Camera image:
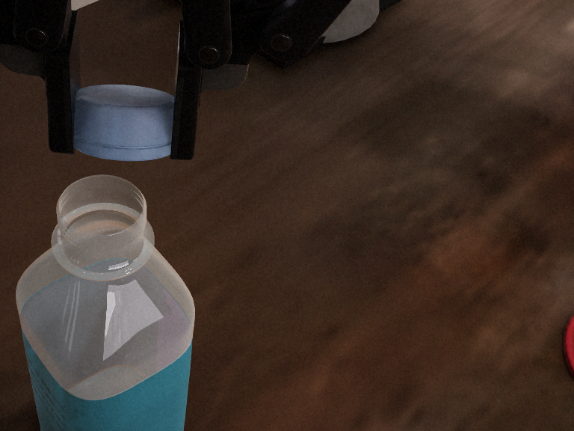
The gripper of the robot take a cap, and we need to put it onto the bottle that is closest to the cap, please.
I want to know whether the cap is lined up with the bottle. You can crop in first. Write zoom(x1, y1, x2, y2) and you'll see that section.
zoom(30, 70, 270, 310)
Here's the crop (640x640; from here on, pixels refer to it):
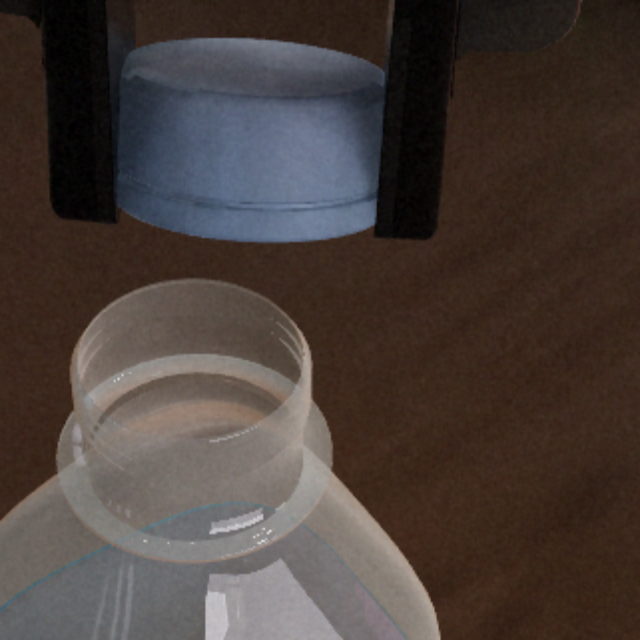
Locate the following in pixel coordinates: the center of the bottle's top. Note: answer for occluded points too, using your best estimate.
(192, 359)
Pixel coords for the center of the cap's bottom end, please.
(251, 202)
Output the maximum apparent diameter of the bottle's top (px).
241
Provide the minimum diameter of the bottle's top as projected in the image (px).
169
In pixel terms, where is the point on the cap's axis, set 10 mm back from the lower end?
(255, 116)
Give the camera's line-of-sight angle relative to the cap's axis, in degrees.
73.2
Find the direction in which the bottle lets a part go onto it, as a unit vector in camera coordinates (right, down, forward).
[-0.14, 0.68, 0.72]
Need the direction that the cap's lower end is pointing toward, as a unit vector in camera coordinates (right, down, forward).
[-0.11, 0.93, 0.36]
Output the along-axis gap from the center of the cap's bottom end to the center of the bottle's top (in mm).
13.6
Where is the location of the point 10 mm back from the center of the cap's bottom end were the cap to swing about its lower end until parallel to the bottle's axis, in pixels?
(250, 134)
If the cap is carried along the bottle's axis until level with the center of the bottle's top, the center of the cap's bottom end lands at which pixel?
(253, 287)
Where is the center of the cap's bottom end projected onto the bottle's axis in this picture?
(188, 273)
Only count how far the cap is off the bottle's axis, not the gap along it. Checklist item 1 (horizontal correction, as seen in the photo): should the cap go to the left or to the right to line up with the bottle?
Left
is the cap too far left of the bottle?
no
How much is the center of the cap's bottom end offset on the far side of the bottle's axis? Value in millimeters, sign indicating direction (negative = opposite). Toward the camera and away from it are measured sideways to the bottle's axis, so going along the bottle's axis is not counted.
11.5
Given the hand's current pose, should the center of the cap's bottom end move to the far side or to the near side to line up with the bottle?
Near side
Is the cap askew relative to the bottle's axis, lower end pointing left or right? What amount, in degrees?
3.3° left
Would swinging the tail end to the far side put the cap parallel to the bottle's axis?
No
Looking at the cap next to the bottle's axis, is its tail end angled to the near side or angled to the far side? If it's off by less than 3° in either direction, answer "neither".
Far side
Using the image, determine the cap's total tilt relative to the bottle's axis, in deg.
25.5
